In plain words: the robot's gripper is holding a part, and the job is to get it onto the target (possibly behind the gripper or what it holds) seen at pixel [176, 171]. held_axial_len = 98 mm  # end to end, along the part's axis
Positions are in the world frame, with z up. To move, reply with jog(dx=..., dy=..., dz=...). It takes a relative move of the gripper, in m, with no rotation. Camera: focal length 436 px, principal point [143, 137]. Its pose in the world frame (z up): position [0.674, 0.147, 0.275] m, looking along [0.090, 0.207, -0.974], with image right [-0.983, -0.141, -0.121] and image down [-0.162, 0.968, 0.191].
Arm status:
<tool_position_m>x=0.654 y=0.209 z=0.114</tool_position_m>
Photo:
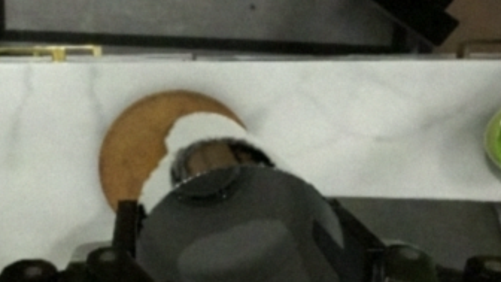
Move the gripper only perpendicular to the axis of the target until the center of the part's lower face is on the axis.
jog(dx=0.012, dy=0.018, dz=0.000)
